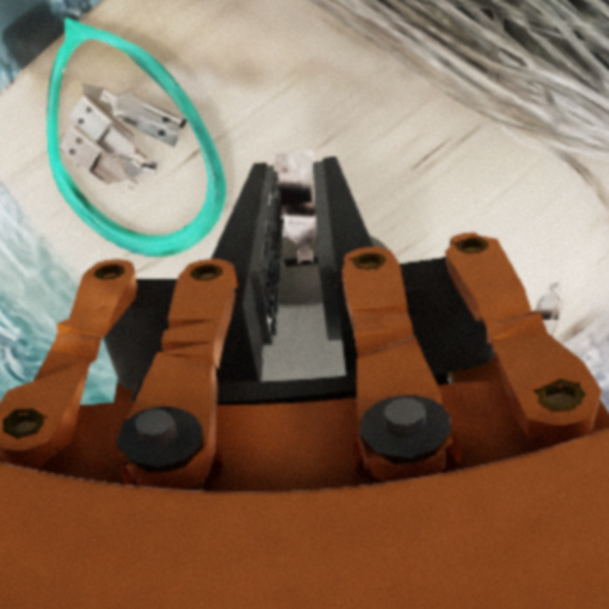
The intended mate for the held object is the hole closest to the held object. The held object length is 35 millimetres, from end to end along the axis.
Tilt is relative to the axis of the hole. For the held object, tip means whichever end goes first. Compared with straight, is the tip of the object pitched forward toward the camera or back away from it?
The tip is pitched forward toward the camera.

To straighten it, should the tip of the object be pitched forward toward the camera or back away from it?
The tip should be pitched back away from the camera.

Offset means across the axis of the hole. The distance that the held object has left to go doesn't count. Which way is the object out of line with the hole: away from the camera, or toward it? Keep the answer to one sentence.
It is out of line toward the camera.

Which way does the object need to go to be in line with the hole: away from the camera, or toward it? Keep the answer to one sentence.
It needs to go away from the camera.

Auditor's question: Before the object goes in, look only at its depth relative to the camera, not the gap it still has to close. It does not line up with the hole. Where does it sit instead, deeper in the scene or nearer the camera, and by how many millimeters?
Nearer the camera, 4.0 mm
